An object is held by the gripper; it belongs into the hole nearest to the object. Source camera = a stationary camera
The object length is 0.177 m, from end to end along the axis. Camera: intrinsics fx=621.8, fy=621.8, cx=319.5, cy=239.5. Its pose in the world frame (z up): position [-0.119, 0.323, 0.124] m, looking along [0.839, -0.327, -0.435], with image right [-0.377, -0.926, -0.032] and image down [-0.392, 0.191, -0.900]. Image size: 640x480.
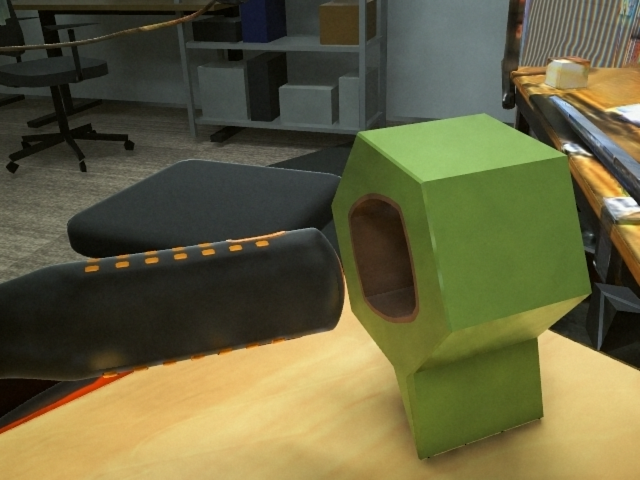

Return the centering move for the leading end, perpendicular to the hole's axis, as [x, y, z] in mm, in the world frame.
[-0.3, 0.0, 2.7]
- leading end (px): (340, 275)
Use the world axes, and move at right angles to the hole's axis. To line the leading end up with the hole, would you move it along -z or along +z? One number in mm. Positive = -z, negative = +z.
-2.7
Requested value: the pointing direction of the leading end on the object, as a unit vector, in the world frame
[-0.06, -1.00, -0.02]
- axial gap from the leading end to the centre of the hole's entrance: 11.2 mm
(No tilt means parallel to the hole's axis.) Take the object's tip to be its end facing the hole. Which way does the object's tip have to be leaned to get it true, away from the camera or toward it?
Away
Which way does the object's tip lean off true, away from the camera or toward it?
Toward
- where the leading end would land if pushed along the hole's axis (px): (379, 266)
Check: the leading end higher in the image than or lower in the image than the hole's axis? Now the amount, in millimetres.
lower, 2.1 mm
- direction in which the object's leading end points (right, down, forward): [0.95, -0.15, 0.28]
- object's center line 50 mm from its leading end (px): (138, 311)
